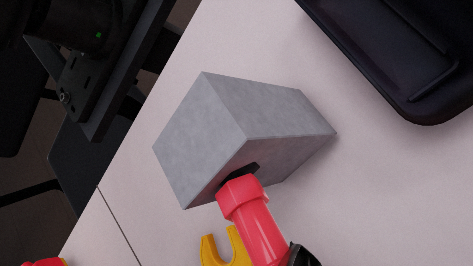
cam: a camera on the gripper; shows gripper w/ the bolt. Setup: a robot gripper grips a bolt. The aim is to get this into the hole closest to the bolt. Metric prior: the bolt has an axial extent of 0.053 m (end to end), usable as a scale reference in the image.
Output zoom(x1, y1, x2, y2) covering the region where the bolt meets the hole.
zoom(170, 80, 350, 260)
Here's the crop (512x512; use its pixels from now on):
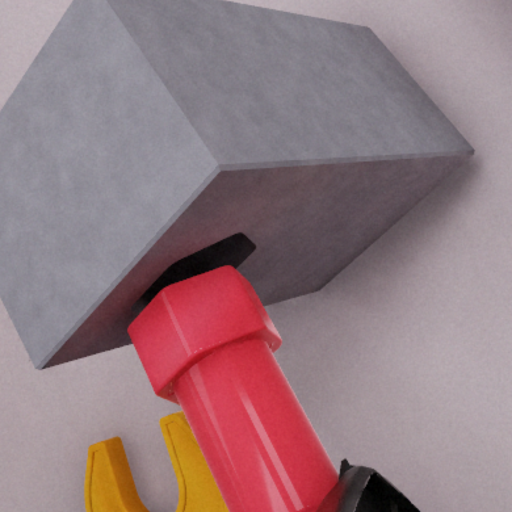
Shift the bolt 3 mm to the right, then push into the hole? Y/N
No. Swing the bolt's back end 4° to the right and 8° further from the camera, pivoting on its leading end. Then make that move, and push it straight in.
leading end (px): [189, 305]
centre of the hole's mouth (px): [195, 277]
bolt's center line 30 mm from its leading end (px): [284, 494]
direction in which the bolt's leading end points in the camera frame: [-0.42, -0.73, 0.54]
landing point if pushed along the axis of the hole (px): [178, 287]
